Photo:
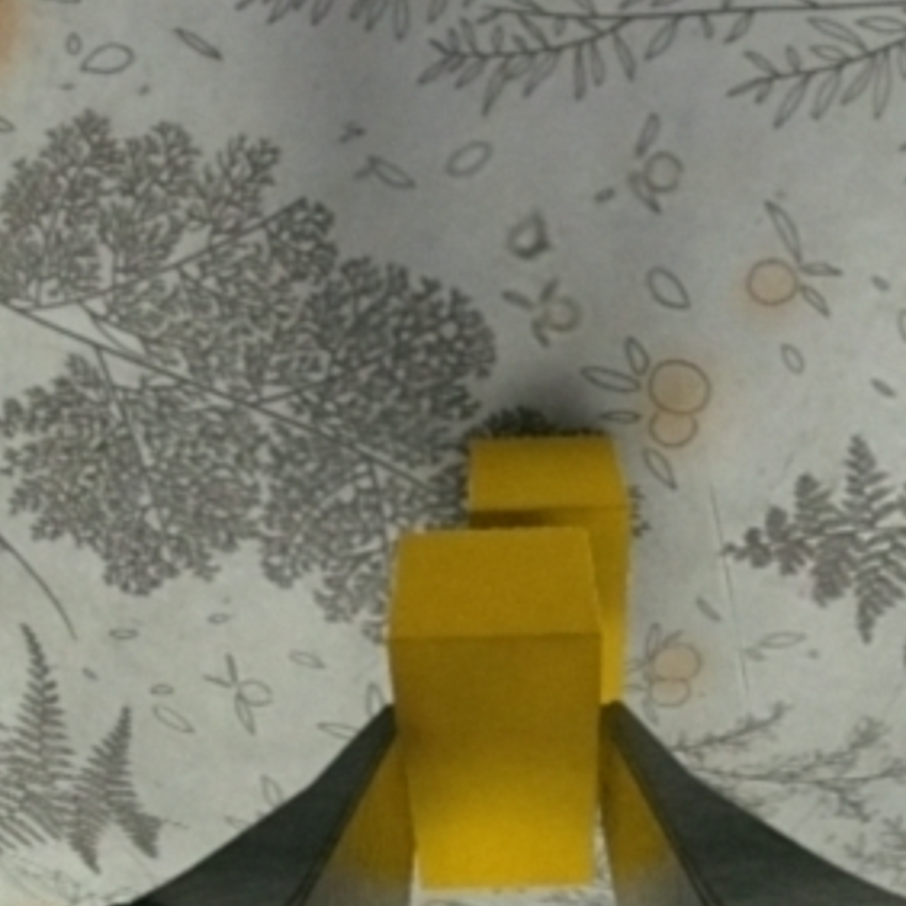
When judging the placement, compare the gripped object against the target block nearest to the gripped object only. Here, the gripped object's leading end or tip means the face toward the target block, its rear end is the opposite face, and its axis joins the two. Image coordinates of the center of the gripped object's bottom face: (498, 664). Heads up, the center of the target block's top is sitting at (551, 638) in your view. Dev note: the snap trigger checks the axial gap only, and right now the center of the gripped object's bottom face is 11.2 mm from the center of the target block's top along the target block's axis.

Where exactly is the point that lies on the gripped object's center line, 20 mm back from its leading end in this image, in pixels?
(500, 756)
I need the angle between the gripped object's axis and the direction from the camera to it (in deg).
40°
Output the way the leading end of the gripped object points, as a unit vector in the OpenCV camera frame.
[-0.05, -0.53, 0.84]
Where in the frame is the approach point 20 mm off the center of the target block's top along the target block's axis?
(558, 718)
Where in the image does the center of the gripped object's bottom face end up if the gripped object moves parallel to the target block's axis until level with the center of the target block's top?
(497, 621)
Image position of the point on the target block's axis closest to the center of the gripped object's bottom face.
(555, 681)
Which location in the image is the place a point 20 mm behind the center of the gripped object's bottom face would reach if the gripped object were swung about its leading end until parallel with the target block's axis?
(500, 754)
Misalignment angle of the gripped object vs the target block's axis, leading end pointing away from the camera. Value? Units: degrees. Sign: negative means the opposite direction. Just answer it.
-1
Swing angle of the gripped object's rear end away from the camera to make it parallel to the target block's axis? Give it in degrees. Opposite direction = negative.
-1
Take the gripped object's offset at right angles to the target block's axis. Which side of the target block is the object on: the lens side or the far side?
the lens side
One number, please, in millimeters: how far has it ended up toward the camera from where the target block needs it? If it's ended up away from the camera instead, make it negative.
+4.1 mm
